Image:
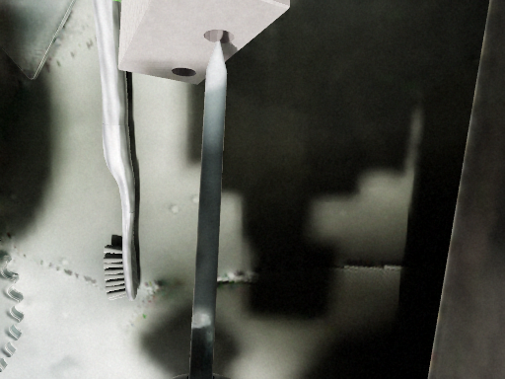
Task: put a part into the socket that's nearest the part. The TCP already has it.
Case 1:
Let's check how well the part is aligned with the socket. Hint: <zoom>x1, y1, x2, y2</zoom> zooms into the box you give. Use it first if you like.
<zoom>120, 0, 300, 180</zoom>
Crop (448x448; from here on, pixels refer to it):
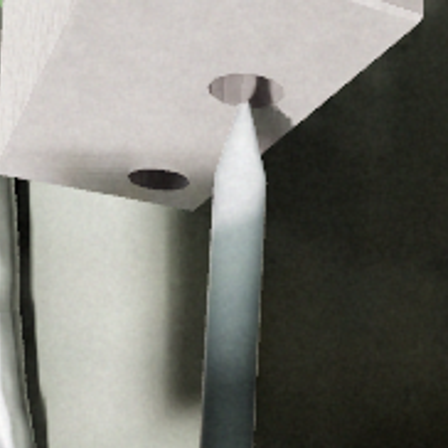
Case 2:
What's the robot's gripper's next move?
Swing the part's back end 7° away from the camera, pivoting on its leading end. Move the part 3.5 mm away from the camera. Then slide it straight in.
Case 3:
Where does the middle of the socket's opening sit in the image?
(246, 91)
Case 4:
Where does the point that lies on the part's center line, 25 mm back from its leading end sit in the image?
(233, 342)
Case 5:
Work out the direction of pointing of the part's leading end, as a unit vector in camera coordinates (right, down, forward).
[0.03, -0.98, 0.18]
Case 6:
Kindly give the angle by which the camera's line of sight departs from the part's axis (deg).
59°
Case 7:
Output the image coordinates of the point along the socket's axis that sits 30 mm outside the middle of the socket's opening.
(235, 374)
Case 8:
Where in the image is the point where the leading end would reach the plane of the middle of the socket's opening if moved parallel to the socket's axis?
(245, 75)
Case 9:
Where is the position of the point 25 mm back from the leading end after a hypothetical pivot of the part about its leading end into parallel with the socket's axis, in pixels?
(234, 349)
